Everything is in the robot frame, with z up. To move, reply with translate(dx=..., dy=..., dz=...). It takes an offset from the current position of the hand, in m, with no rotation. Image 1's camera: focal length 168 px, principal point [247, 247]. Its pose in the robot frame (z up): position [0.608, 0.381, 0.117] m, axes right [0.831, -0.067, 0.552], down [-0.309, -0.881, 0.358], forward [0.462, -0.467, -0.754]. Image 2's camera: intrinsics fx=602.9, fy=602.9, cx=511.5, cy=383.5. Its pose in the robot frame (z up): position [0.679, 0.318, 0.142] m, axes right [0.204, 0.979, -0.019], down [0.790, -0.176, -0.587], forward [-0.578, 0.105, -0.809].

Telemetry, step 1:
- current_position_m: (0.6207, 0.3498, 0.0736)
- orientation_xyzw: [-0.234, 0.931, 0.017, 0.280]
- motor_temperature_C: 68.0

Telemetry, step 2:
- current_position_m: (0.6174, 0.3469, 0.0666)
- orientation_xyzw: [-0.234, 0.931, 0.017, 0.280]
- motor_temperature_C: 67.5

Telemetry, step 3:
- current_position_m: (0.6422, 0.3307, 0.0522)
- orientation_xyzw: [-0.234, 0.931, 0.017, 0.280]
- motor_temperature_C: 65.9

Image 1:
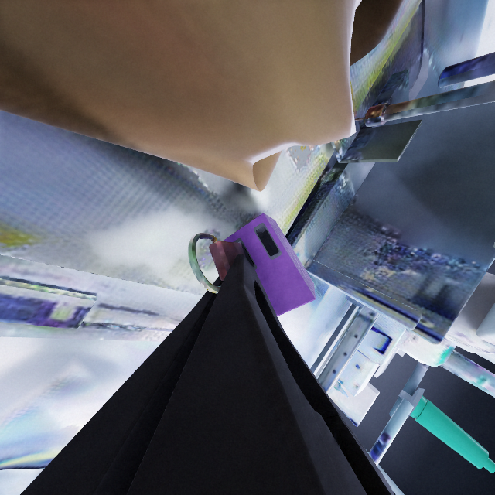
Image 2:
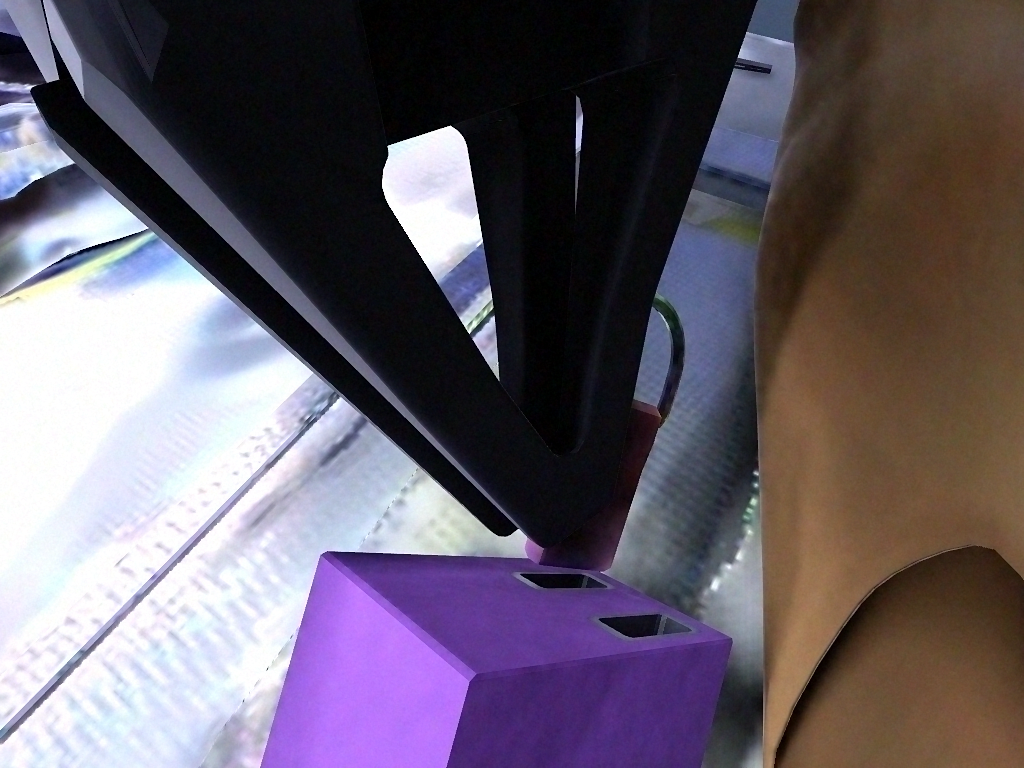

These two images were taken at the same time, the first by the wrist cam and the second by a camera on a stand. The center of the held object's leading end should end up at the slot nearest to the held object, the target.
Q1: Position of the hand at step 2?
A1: (0.6174, 0.3469, 0.0666)
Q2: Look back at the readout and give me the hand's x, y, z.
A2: (0.6422, 0.3307, 0.0522)
